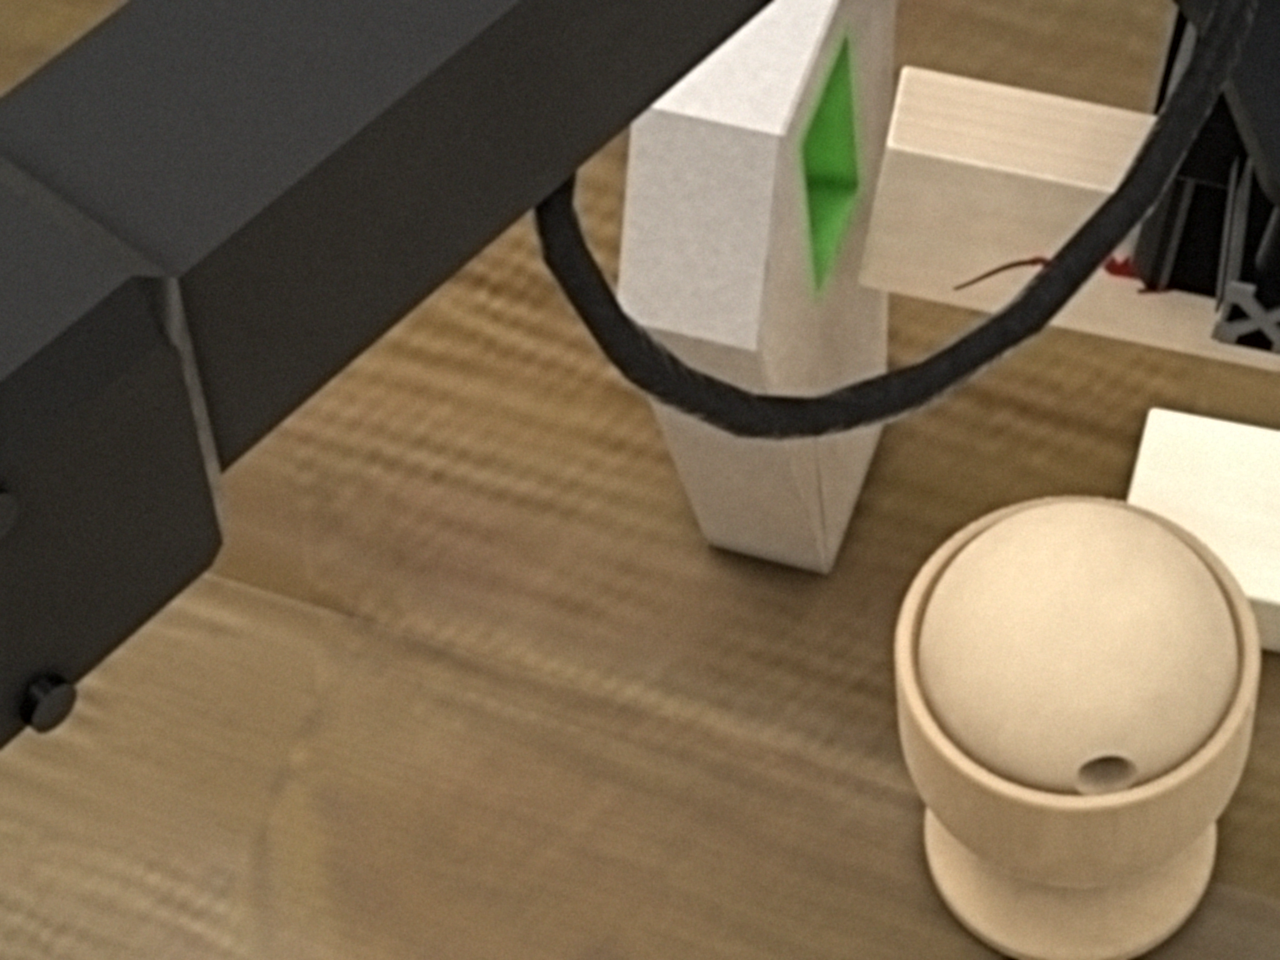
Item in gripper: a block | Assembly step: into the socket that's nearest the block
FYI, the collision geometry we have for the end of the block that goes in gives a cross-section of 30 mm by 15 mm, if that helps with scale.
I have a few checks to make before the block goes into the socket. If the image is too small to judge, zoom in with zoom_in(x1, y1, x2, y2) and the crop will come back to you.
zoom_in(790, 10, 1200, 420)
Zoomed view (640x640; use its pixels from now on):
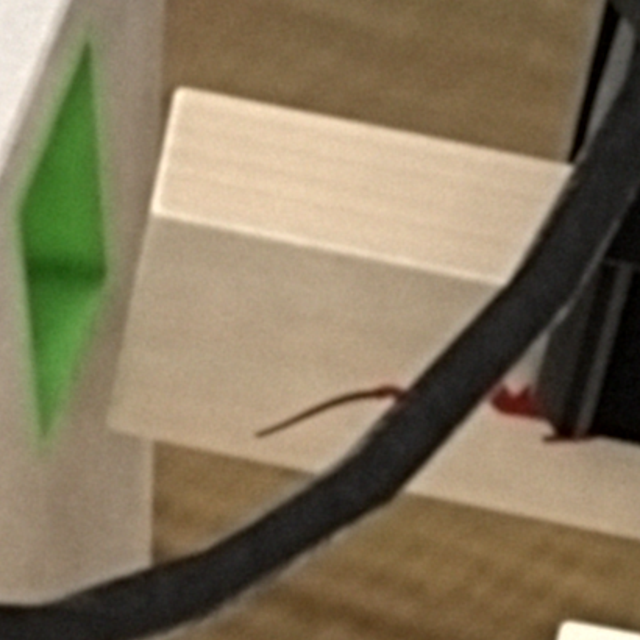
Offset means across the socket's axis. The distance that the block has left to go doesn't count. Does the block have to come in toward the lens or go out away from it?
in
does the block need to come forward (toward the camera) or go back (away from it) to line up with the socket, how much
forward, 5.2 mm
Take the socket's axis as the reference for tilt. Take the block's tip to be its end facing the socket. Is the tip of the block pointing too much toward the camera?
Yes
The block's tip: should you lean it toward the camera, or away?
away
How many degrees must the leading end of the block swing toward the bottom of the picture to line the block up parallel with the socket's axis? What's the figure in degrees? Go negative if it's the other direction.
-1
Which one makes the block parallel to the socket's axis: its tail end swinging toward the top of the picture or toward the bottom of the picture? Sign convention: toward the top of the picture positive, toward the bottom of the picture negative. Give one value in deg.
-1
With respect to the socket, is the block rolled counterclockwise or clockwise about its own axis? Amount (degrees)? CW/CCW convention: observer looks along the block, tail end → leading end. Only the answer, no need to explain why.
clockwise, 7°
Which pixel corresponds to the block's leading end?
[140, 261]
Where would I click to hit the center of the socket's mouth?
[64, 245]
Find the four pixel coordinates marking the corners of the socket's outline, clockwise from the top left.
[88, 36], [106, 276], [41, 446], [18, 212]
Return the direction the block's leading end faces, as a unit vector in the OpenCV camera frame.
[-0.98, -0.20, 0.05]
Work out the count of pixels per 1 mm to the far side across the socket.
2.5
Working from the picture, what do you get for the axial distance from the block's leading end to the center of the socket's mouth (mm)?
5.7 mm
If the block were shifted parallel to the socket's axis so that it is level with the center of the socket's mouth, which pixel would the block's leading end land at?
[77, 247]
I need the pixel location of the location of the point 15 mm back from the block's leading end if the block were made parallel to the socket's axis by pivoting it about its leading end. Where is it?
[305, 297]
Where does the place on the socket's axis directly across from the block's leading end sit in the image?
[127, 259]
